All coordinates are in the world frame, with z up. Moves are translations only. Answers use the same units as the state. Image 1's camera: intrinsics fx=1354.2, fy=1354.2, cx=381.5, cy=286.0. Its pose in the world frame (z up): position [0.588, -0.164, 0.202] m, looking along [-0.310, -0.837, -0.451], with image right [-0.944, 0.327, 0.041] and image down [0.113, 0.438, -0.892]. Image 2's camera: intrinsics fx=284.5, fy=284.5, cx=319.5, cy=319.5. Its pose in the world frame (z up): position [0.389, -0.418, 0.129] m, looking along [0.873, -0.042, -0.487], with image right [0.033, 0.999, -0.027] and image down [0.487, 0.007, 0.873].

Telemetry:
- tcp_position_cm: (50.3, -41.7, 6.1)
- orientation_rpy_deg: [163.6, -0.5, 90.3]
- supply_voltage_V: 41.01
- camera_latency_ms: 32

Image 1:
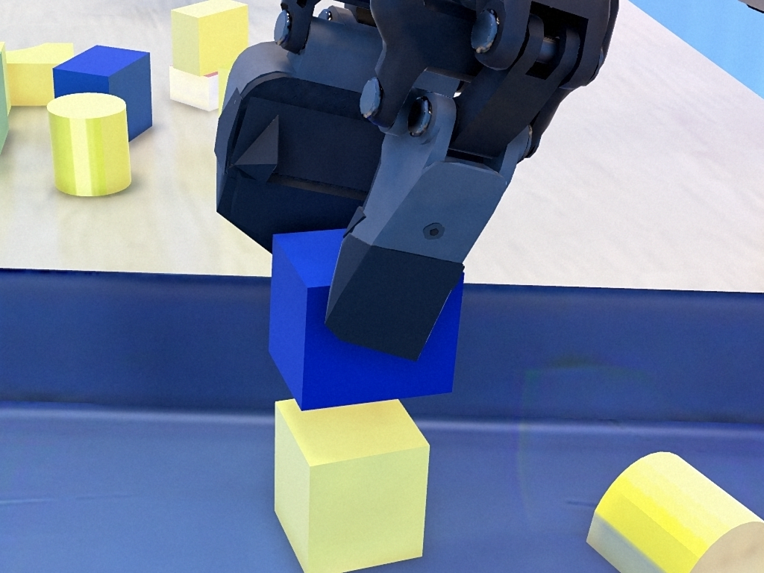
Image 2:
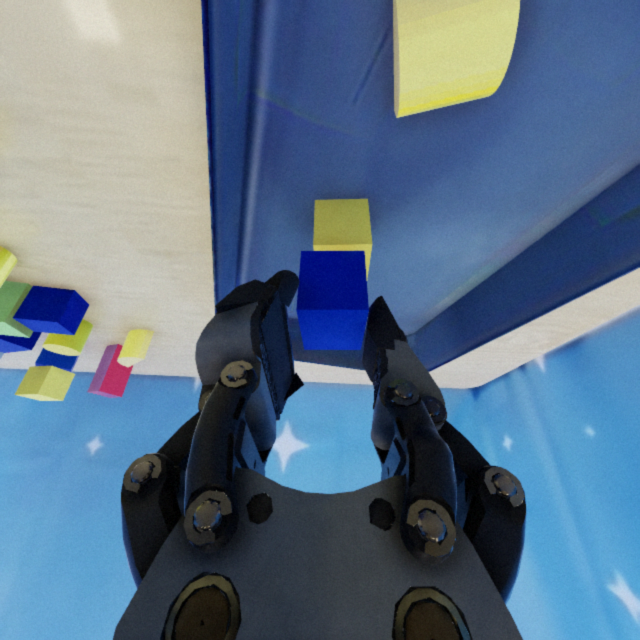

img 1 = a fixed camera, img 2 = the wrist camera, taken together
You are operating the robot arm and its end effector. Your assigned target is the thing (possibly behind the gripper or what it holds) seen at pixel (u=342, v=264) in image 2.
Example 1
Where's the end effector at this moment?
(50.3, -41.7, 6.1)
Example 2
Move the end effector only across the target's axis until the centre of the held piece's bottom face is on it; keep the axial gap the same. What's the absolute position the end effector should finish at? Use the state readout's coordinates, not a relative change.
(50.6, -41.2, 6.1)
